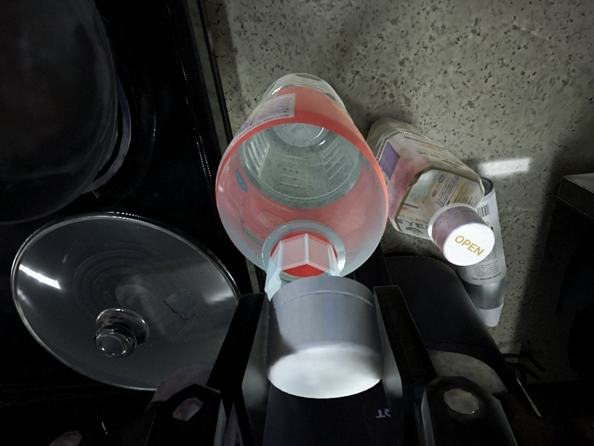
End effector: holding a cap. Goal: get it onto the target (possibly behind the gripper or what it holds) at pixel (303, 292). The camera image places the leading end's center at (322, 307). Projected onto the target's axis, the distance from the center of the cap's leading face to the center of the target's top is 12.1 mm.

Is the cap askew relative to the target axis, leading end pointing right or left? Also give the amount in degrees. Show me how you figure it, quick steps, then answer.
Leading end at (322, 307)
20 mm back along its center line: (327, 375)
If it were straight, that would be at (326, 363)
The difference has a component of 1.2 px right
At about 4.05 px/mm, that's 1.2 / 4.05 = 0.3 mm
Its back end leans asin(0.3 / 20) = 1° that way, so its leading end points left
Final answer: 1° left
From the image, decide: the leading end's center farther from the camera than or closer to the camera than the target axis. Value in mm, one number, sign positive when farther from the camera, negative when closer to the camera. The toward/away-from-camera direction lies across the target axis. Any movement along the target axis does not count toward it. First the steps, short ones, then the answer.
Leading end at (322, 307), target at (303, 292)
Gap along the axis ≈ 12.1 mm
Pushed straight on, it lands at (320, 282)
Its miss has a component of 10.1 px closer to the camera
Scale that way ≈ 2.44 px/mm
Offset = 10.1 / 2.44 = 4.1 mm
Final answer: -4.1
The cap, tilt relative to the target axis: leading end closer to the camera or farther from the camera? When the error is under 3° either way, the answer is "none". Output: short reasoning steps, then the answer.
If it were straight, the cap would be seen about 41° from end-on
It's seen about 56° from end-on
Its back end leans 56 - 41 = 15° farther from the camera, so its leading end points closer to the camera
Final answer: Closer
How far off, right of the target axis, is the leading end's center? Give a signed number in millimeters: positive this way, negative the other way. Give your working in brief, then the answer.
Leading end at (322, 307), target at (303, 292)
Gap along the axis ≈ 12.1 mm
Pushed straight on, it lands at (320, 282)
Its miss has a component of 16.8 px right
Scale that way ≈ 3.06 px/mm
Offset = 16.8 / 3.06 = 5.5 mm
Final answer: 5.5
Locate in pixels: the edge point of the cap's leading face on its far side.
(321, 335)
